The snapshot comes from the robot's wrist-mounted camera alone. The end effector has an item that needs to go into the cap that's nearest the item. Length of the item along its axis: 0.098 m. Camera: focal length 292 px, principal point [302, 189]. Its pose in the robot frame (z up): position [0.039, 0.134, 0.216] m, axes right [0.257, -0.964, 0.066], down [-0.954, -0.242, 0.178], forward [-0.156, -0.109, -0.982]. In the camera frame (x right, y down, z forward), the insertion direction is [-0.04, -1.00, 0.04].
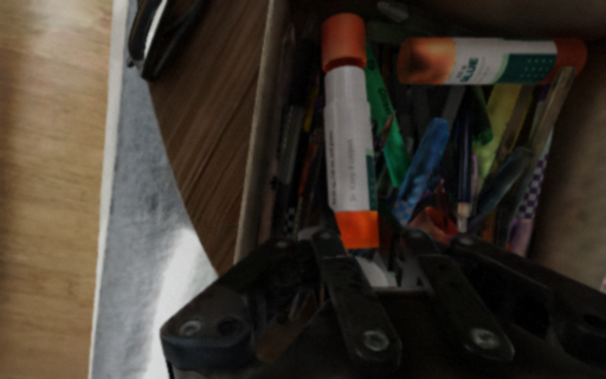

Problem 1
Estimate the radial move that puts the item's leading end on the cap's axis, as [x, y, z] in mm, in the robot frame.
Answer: [-0.4, -0.9, -2.9]
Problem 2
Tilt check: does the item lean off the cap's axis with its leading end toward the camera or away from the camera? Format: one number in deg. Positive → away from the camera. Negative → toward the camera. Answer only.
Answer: 6
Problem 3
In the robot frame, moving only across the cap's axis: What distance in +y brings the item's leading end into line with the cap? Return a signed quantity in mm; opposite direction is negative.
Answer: -1
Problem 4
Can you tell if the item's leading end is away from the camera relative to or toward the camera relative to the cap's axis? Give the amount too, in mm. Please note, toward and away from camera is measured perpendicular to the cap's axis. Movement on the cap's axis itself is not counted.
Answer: toward, 3 mm
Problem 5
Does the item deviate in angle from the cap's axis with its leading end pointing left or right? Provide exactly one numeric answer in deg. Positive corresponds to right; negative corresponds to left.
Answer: -1
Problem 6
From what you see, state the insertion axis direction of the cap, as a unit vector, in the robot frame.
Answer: [0.94, 0.27, -0.22]
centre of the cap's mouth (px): [344, 66]
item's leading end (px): [344, 77]
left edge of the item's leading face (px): [324, 79]
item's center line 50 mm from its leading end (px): [349, 159]
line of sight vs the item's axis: 61 degrees
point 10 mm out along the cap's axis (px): [344, 83]
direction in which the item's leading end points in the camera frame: [-0.04, -0.99, 0.14]
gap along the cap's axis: 8 mm
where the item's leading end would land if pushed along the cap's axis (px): [343, 64]
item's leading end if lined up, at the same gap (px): [344, 79]
